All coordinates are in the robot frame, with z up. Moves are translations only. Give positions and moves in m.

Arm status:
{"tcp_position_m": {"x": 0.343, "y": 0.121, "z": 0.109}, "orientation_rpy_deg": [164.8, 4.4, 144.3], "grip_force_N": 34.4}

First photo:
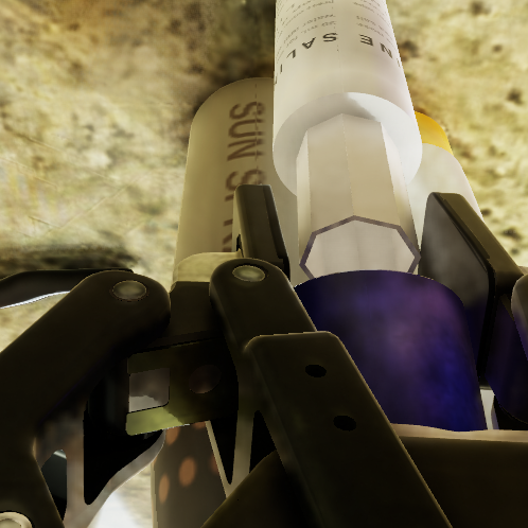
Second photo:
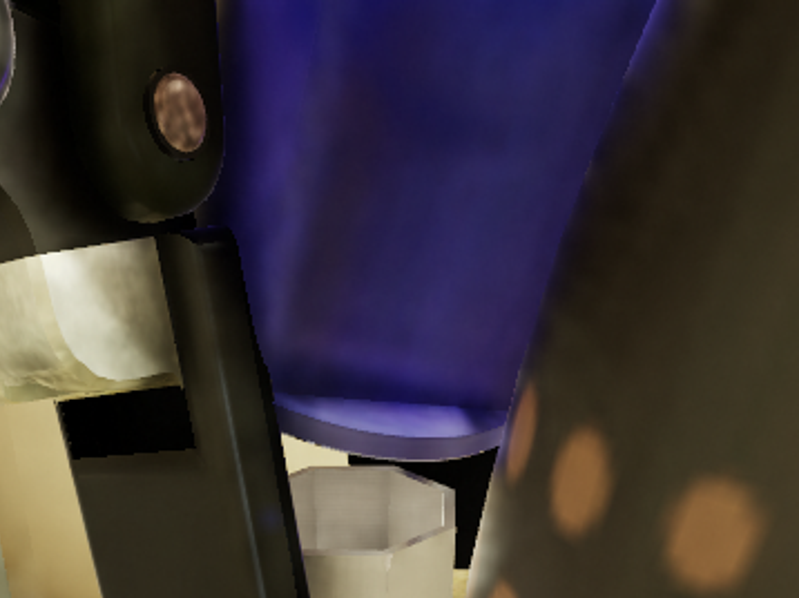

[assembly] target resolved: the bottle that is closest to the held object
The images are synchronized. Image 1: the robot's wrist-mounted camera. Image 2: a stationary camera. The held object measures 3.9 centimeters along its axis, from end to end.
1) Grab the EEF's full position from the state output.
{"x": 0.343, "y": 0.121, "z": 0.109}

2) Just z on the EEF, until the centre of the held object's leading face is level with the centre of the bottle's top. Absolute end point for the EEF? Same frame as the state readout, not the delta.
{"x": 0.343, "y": 0.121, "z": 0.095}
